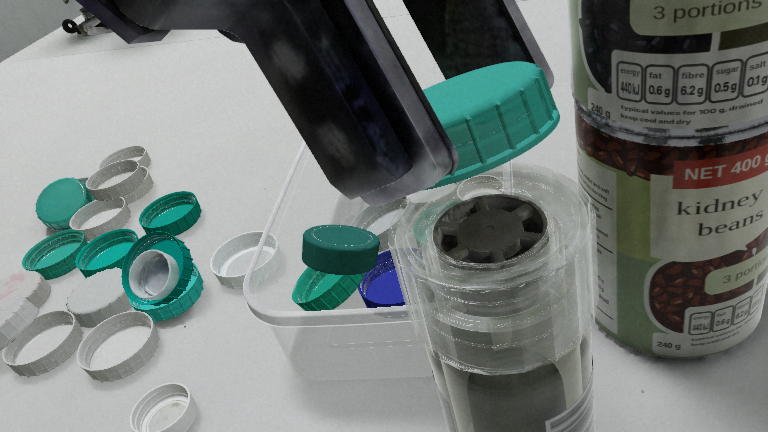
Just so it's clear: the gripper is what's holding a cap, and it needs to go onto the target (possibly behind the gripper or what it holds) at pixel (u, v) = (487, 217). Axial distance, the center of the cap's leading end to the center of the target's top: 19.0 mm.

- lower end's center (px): (464, 147)
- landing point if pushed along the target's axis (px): (476, 217)
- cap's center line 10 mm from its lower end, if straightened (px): (457, 105)
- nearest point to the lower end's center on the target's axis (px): (476, 146)
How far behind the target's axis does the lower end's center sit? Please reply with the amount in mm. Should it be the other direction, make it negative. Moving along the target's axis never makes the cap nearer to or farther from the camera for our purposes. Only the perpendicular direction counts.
1
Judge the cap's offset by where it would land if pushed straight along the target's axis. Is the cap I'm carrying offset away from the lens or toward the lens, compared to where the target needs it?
It's offset away from the lens.
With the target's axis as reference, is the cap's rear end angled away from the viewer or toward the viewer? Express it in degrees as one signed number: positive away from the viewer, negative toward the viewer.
14
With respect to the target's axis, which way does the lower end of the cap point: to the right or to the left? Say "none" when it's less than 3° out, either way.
right
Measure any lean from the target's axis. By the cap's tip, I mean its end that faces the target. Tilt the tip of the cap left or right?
Left
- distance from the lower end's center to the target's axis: 2 mm
